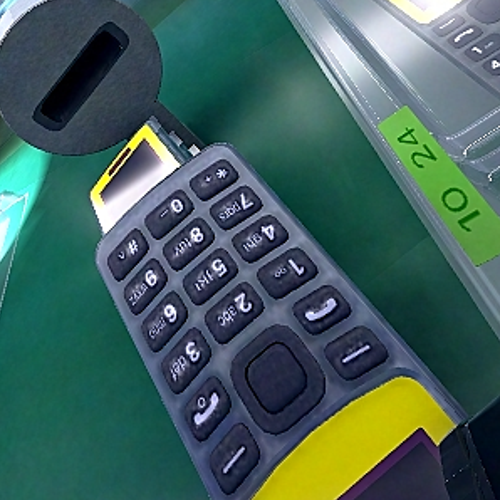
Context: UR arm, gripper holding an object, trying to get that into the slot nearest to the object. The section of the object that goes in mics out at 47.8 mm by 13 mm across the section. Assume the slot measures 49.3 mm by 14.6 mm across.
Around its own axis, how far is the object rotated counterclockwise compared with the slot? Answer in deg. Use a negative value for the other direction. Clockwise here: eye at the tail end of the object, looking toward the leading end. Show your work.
Across its leading end, its midline runs from (109, 234) to (208, 149)
Matched to the slot, that would run from (115, 236) to (204, 145)
So it's rolled about 9° clockwise
=> -9
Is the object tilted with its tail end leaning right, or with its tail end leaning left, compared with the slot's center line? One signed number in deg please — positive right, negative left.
11
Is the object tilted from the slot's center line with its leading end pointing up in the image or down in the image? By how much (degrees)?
21° up
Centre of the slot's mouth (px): (82, 77)
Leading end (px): (159, 191)
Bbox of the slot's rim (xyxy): [40, 31, 121, 121]
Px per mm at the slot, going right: 2.1
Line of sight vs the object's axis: 59°
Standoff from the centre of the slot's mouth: 109.9 mm
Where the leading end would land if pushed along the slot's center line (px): (83, 77)
